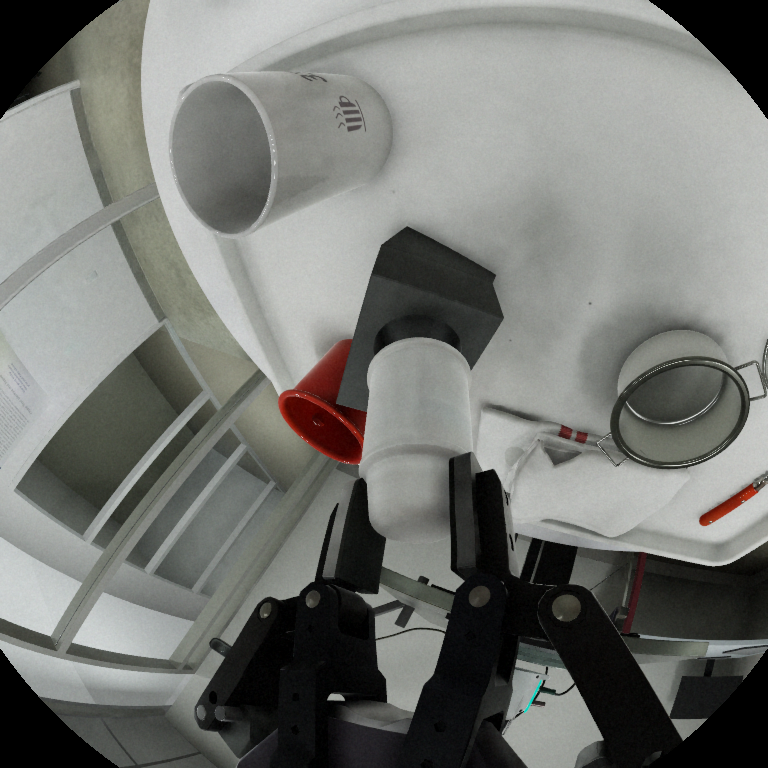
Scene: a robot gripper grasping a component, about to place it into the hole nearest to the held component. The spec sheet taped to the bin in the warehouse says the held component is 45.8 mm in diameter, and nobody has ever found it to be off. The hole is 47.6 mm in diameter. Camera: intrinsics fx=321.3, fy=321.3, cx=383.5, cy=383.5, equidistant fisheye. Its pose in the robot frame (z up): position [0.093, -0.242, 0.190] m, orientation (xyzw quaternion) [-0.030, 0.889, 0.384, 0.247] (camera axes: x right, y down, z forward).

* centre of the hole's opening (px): [417, 351]
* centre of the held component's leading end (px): [419, 379]
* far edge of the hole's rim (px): [415, 383]
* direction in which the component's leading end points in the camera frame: [0.09, -0.68, 0.73]
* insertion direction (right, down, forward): [0.11, -0.71, 0.69]
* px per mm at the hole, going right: 1.9
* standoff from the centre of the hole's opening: 32 mm
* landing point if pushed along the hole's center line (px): [421, 335]

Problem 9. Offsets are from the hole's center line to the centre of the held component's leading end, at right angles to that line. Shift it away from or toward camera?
Away

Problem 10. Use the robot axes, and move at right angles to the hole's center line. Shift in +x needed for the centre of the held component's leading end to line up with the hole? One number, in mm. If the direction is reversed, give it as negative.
3

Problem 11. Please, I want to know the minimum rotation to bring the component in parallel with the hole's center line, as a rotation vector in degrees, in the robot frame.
[-2, 2, -1]

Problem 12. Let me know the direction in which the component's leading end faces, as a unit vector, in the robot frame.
[0.39, 0.04, -0.92]

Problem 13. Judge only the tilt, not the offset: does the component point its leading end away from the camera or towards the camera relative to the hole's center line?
away

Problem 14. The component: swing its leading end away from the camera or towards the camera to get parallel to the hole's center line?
towards

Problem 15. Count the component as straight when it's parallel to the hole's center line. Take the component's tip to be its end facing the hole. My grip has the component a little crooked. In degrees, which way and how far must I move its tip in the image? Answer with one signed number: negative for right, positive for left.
-2°

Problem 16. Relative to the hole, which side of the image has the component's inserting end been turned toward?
Left
